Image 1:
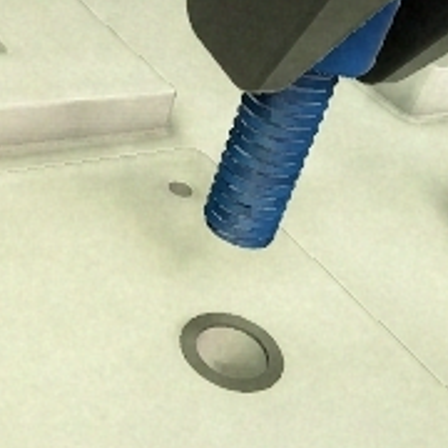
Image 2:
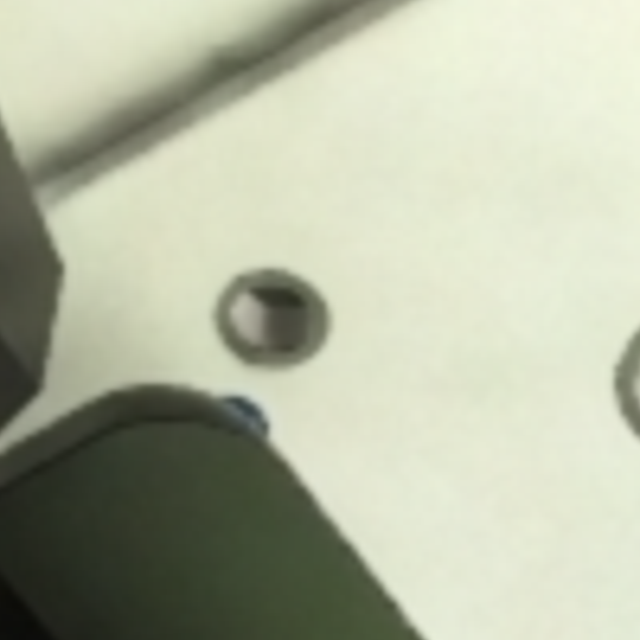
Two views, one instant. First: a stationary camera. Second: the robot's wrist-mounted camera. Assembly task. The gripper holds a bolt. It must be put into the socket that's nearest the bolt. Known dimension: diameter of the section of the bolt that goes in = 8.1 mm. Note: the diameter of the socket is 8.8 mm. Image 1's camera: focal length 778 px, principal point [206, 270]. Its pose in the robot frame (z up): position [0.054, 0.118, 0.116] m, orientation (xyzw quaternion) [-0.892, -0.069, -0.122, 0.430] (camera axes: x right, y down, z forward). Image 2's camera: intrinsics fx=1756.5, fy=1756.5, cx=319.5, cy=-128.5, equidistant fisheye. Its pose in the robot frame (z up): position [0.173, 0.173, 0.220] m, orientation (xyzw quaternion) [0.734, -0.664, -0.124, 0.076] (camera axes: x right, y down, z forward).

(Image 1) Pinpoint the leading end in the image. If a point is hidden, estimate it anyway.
[238, 225]
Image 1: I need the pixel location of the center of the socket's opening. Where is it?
[232, 350]
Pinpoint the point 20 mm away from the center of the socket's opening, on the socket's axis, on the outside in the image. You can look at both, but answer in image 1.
[291, 213]
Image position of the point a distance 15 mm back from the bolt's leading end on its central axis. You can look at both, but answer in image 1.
[285, 98]
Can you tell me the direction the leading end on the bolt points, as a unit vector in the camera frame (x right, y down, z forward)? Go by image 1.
[-0.28, 0.77, 0.58]
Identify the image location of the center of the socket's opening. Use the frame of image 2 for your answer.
[272, 319]
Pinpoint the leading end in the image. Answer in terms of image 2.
[229, 426]
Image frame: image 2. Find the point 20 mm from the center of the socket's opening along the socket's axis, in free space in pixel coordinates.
[250, 421]
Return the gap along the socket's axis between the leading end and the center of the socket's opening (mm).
15 mm
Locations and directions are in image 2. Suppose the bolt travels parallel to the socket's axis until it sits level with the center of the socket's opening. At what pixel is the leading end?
[247, 349]
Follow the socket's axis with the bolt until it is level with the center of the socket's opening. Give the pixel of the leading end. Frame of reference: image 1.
[198, 328]
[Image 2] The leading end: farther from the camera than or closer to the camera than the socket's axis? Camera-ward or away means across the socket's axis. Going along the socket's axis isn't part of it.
farther
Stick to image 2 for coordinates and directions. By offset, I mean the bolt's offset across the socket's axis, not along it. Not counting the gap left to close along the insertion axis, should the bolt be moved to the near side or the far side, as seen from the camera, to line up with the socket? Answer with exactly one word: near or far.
near
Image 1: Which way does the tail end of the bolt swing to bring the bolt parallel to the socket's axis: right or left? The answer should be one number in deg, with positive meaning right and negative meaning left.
1
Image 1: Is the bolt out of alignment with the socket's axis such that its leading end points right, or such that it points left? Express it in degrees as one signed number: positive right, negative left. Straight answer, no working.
1
